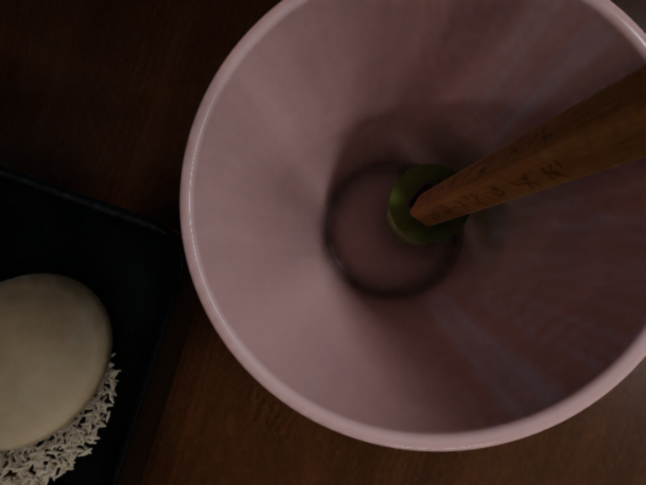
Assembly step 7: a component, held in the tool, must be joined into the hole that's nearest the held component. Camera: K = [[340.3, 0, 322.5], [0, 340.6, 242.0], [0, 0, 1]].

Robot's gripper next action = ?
Swing the component's tail end 15.4 degrees left and 2.8 degrees down in the image, pivoting on its leading end. Twist it 9.9 degrees clockwise, as seen from its tail end. Move the component 1.9 mm right and 2.7 mm up in the image. Then guide it straight in.
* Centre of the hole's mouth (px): (429, 202)
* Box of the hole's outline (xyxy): [407, 180, 452, 224]
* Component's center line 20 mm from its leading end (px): (463, 192)
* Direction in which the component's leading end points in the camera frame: [-0.10, 0.08, 0.99]
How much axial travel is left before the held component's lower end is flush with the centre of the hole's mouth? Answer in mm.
Hard to tell from nearly end-on: probably 2 to 13 mm. A side view would help.
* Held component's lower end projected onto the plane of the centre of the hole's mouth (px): (422, 212)
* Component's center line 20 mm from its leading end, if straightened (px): (437, 197)
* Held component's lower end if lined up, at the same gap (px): (432, 199)
